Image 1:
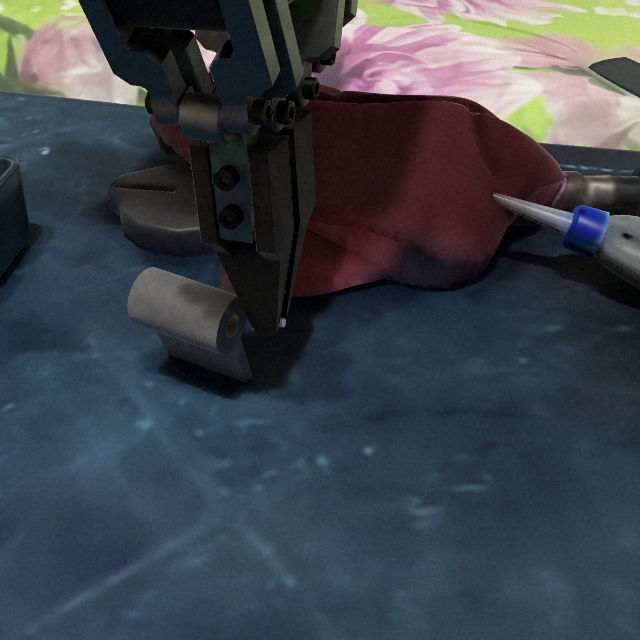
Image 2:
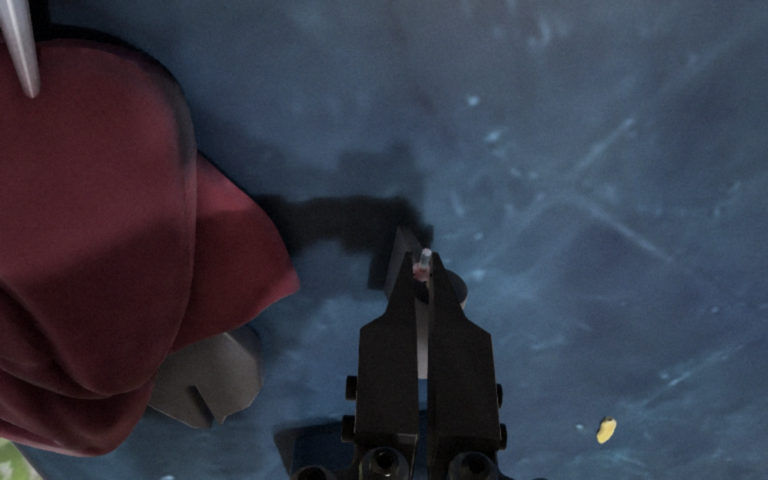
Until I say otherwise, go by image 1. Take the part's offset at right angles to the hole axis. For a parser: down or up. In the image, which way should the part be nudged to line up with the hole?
down

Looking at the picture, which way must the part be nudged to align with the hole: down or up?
Down

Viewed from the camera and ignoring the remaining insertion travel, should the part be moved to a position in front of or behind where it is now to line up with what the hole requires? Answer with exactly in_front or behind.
in_front

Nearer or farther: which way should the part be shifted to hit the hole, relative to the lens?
Nearer

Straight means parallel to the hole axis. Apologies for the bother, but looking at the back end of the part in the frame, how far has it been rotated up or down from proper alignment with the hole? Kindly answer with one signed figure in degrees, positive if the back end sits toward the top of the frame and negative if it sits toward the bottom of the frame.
+12°

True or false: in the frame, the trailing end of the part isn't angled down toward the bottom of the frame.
True

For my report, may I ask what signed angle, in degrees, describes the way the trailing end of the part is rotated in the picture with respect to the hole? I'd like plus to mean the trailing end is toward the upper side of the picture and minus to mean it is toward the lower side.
+12°

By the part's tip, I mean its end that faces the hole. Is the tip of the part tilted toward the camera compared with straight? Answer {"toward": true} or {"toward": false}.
{"toward": false}
